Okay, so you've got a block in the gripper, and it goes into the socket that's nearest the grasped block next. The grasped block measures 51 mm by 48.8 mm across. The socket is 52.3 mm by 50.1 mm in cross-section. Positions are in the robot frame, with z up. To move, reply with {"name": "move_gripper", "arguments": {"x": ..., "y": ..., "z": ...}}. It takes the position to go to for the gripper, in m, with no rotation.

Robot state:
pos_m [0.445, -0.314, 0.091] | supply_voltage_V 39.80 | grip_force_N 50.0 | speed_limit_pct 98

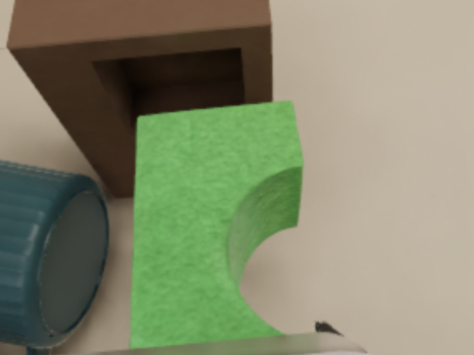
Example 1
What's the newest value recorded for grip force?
50.0 N
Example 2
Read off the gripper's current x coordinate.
0.445
